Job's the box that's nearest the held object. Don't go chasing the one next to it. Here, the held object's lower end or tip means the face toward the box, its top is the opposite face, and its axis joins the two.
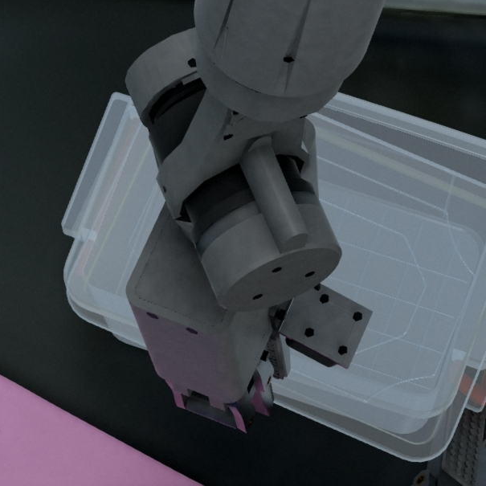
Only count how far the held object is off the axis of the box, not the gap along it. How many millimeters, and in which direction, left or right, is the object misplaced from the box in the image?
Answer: 2.6 mm, right
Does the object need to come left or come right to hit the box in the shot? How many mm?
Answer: Left, 2.6 mm
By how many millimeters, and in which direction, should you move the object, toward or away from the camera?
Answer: 23.2 mm away from the camera
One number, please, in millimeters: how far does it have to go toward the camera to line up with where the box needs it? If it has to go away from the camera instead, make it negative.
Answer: -23.2 mm
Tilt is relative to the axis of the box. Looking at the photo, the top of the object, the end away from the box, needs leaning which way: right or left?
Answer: left
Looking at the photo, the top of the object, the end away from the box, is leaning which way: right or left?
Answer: right
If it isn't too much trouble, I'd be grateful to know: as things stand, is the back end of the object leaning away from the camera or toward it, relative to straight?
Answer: Toward
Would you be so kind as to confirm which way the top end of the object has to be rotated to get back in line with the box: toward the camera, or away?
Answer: Away
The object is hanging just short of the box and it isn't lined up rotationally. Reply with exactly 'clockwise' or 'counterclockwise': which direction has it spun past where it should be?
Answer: clockwise
